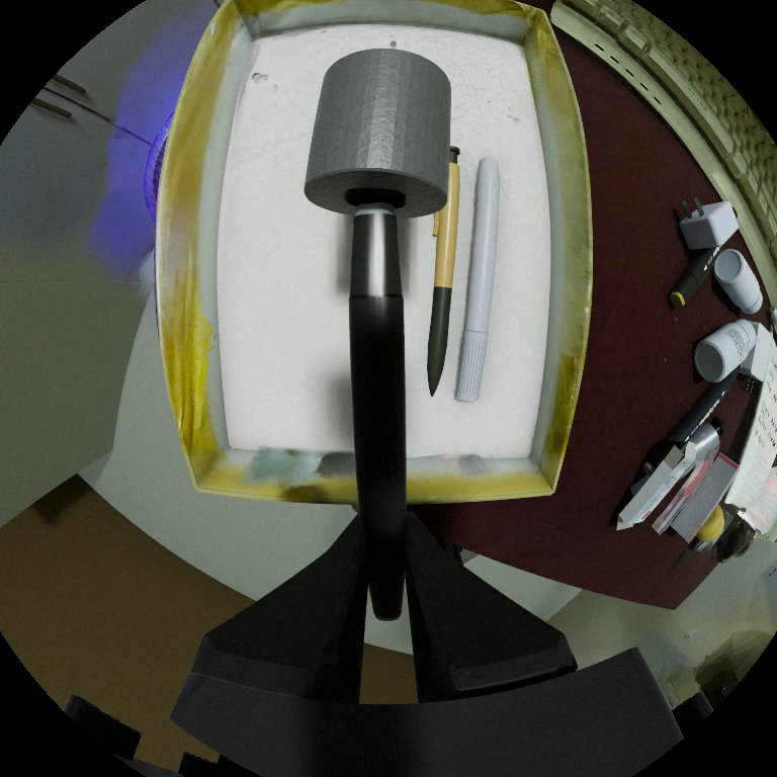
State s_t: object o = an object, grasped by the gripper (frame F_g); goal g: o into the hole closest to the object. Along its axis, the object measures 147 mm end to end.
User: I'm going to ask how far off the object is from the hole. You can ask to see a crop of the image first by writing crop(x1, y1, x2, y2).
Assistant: crop(230, 100, 530, 400)
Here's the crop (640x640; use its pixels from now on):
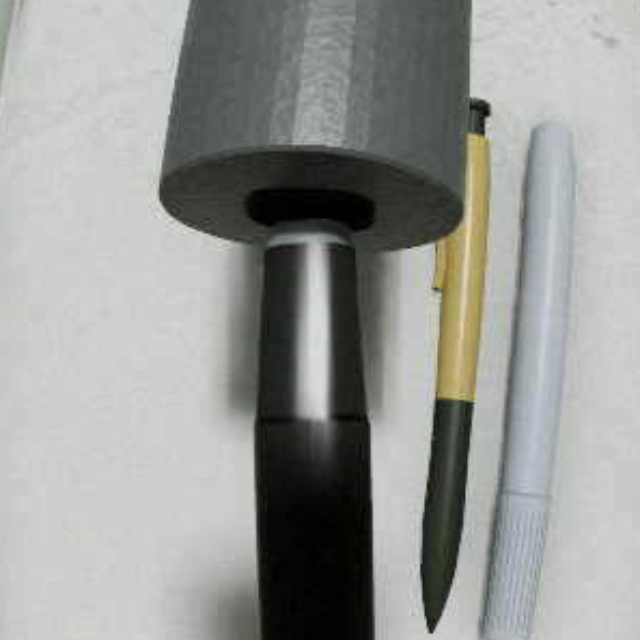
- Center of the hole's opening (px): [310, 211]
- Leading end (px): [309, 231]
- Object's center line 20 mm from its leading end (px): [312, 380]
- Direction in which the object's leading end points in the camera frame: [-0.02, -0.97, -0.23]
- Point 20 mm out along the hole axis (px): [297, 360]
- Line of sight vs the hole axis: 70°
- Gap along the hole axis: 2.3 mm
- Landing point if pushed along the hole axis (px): [310, 215]
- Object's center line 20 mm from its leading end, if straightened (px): [297, 380]
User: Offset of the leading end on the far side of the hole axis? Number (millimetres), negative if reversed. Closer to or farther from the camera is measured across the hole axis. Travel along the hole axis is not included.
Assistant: 1.6
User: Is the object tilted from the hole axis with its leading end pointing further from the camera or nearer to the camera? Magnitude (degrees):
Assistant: 1° further
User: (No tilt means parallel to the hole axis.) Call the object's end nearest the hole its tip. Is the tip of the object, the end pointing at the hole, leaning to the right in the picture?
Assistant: No
